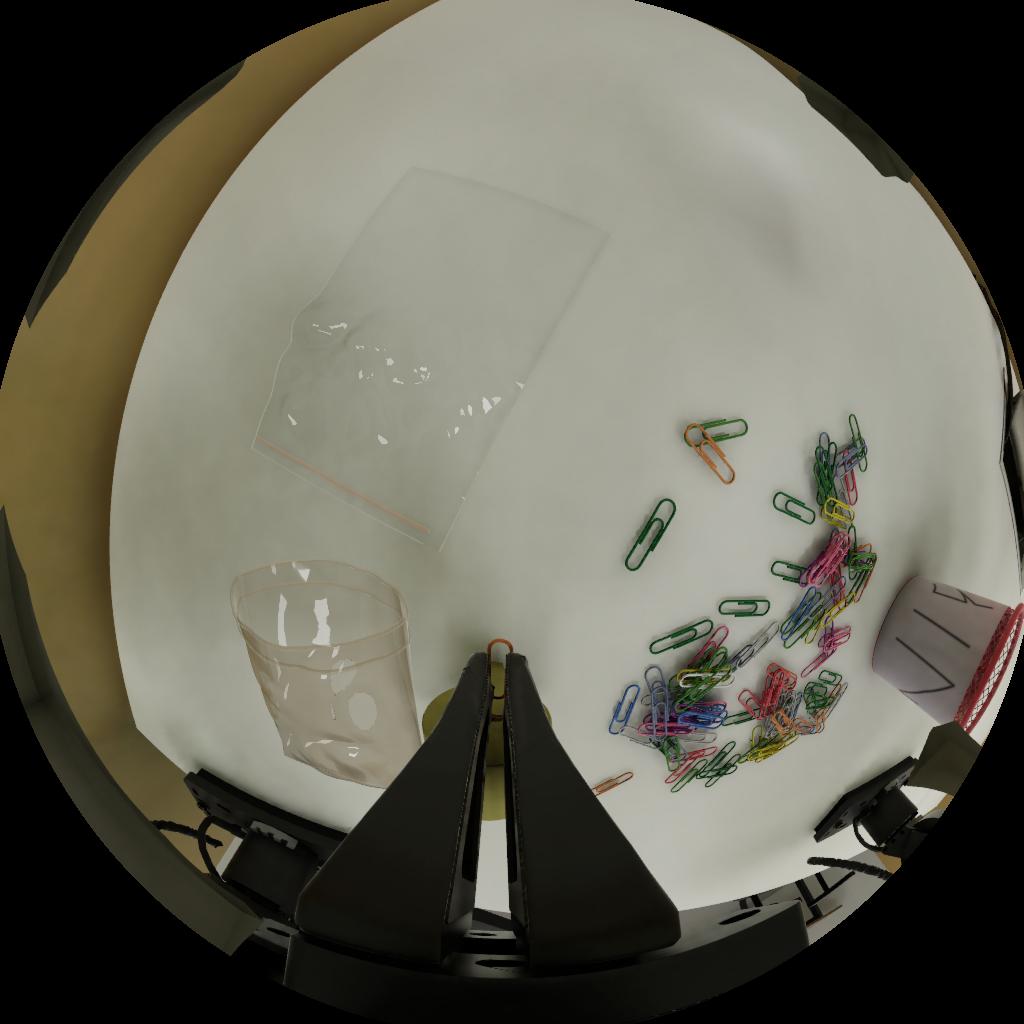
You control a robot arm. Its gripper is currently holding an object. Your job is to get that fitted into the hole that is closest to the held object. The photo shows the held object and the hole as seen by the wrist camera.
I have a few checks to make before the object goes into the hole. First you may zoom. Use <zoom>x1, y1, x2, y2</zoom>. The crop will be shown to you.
<zoom>410, 630, 540, 760</zoom>
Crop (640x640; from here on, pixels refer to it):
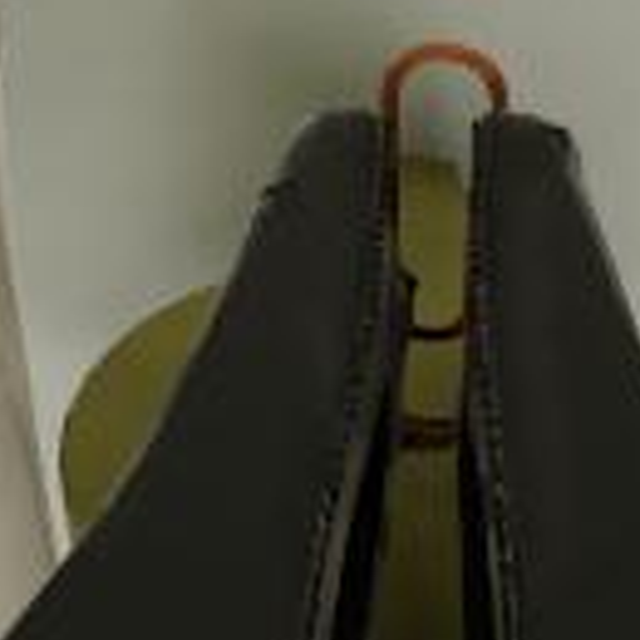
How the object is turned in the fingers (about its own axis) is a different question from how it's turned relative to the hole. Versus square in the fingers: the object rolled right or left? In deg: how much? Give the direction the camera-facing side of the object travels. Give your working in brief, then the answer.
Across its leading end, its midline runs from [379, 424] to [477, 432]
Square in the fingers, that would run from [378, 426] to [477, 430]
So it's rolled about 3° left
=> 3 degrees left
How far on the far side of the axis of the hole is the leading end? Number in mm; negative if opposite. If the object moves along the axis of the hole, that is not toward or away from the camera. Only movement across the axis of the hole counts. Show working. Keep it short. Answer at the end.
Leading end at [428, 428], hole at [379, 435]
Gap along the axis ≈ 5.3 mm
Pushed straight in, it lands at [427, 486]
Its miss has a component of 49.5 px towards the camera
Scale that way ≈ 9.89 px/mm
Offset = 49.5 / 9.89 = 5.0 mm
=> -5.0
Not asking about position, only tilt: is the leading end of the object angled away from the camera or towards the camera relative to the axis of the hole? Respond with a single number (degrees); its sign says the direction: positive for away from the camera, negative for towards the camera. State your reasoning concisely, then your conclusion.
Leading end at [428, 428]
30 mm back along its center line: [435, 62]
If it were straight, that would be at [433, 29]
The difference has a component of 30.1 px towards the camera
At about 8.96 px/mm, that's 30.1 / 8.96 = 3.4 mm
Its rear end leans asin(3.4 / 30) = 7° that way, so its leading end points away from the camera
=> 7
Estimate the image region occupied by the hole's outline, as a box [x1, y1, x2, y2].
[304, 419, 453, 451]
